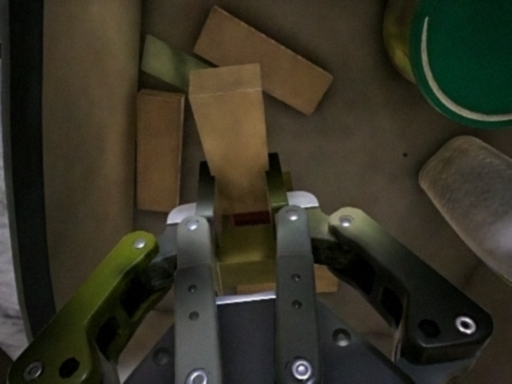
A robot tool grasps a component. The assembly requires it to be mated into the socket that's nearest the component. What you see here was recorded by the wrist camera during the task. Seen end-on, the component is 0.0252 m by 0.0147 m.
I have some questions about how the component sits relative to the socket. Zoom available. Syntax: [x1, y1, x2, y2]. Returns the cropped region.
[140, 30, 350, 240]
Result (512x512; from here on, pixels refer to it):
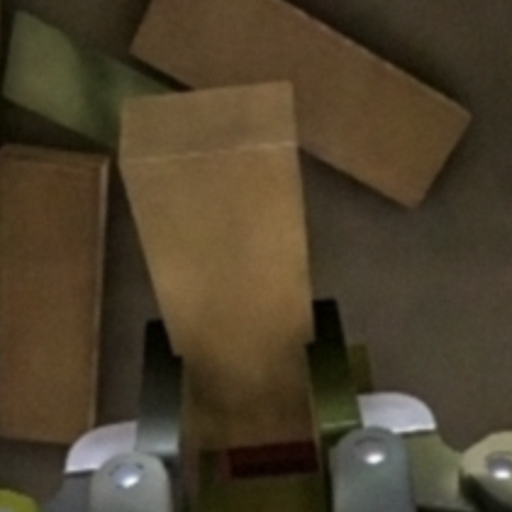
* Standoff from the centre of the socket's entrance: 2 mm
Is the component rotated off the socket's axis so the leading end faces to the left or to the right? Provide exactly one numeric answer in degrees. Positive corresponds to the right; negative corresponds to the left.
+2
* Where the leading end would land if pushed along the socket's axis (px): (261, 420)
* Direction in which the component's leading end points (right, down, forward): [0.08, 0.58, 0.81]
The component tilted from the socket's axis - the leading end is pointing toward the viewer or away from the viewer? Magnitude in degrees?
Toward, 7 degrees
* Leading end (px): (260, 416)
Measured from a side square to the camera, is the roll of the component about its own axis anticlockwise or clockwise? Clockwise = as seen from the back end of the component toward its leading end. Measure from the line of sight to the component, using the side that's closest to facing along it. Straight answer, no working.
Clockwise
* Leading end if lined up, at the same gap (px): (281, 436)
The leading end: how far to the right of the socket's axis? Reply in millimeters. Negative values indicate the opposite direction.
-4
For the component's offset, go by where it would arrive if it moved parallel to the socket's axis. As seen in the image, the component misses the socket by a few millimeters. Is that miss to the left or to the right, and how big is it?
To the left, 4 mm
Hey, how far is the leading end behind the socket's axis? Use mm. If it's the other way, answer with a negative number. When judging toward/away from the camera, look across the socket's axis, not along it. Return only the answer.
+5
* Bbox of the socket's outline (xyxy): [219, 403, 347, 479]
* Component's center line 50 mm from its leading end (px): (229, 246)
